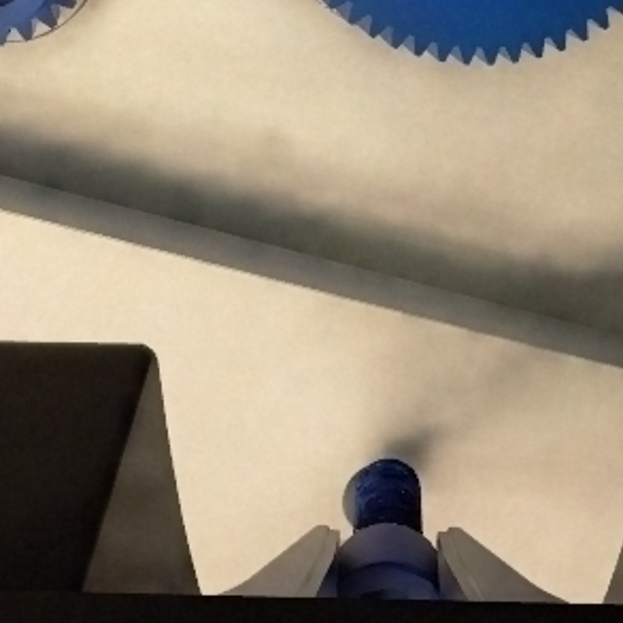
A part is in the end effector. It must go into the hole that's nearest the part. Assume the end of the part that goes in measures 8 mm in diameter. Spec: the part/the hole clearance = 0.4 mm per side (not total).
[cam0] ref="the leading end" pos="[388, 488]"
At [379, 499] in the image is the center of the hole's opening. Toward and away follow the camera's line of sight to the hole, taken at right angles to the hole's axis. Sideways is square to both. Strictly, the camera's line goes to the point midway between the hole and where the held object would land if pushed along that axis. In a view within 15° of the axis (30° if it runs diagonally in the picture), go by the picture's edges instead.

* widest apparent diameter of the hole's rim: 74 px
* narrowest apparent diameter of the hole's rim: 67 px
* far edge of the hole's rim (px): [391, 531]
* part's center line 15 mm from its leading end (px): [387, 553]
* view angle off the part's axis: 26°
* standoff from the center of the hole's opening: 3.8 mm
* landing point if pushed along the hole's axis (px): [382, 473]
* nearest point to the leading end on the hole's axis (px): [385, 514]
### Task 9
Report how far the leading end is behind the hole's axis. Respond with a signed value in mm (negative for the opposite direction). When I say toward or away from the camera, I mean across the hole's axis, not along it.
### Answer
-2.9
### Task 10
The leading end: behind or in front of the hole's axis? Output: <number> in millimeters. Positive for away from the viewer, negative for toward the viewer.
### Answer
-2.9
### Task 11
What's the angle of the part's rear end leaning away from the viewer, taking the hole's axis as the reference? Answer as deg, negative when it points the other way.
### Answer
-5
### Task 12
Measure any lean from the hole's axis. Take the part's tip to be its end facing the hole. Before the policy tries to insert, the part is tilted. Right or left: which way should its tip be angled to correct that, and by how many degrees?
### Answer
Left, 10 degrees
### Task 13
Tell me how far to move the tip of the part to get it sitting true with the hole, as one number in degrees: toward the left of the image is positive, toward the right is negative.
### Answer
10°
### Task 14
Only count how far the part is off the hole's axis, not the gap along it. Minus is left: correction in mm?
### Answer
-1.5 mm
